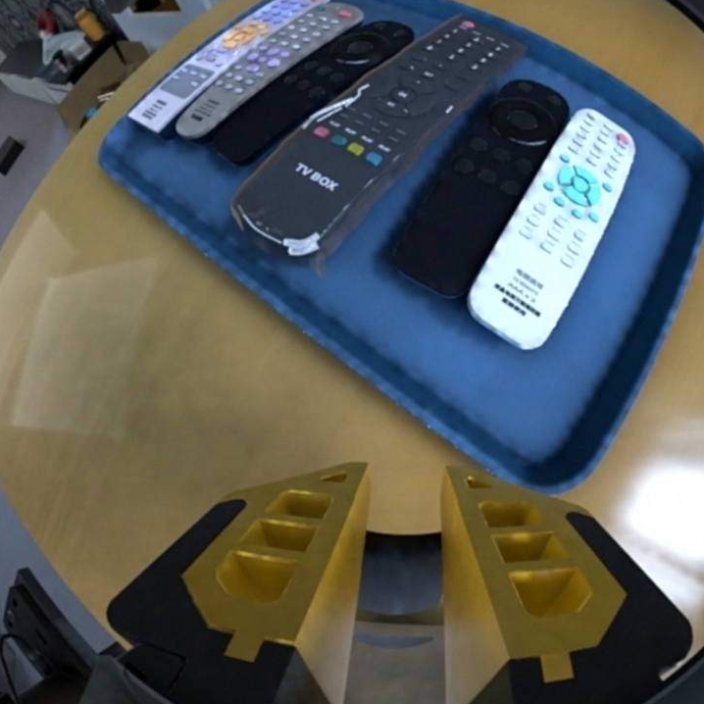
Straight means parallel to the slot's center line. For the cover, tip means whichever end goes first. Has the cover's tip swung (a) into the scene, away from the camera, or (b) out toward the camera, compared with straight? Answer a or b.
a

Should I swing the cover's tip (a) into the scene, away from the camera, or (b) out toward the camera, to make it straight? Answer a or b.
b

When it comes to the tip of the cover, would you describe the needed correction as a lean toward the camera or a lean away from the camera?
Toward

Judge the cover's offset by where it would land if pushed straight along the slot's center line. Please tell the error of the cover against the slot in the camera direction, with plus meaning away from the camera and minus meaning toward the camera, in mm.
+2 mm

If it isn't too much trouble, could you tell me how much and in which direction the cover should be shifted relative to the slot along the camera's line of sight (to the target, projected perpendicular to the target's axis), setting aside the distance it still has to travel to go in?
2 mm toward the camera

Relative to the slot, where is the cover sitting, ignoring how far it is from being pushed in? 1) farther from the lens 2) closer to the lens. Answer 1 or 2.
1
